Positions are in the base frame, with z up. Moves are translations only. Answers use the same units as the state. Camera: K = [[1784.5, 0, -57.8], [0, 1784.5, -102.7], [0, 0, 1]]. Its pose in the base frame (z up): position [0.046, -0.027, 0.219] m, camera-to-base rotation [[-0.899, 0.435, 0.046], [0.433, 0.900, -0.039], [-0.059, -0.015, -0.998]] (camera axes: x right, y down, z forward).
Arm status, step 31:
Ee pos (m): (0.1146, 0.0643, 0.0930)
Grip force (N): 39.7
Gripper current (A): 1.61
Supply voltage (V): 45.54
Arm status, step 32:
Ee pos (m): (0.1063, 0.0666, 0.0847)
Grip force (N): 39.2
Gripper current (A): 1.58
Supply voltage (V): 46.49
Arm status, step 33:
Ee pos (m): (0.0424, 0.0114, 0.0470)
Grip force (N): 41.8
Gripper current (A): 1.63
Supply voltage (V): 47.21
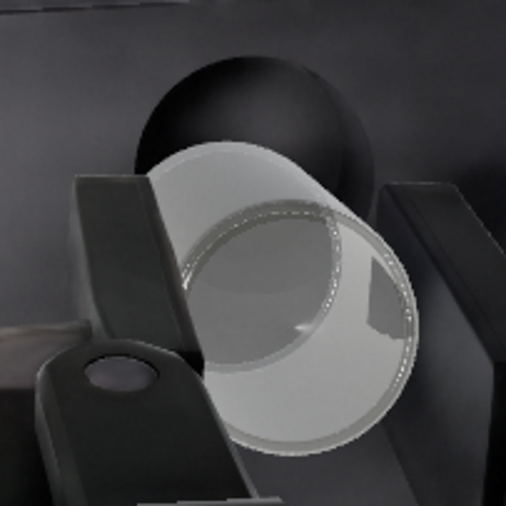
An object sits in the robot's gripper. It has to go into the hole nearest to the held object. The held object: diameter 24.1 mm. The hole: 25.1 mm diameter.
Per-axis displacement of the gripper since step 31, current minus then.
(-0.0722, -0.0529, -0.0460)
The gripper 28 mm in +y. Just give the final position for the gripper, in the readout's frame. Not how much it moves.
(0.0424, 0.0394, 0.0470)
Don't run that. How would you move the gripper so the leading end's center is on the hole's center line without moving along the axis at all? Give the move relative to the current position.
(-0.0064, -0.0061, 0.0000)
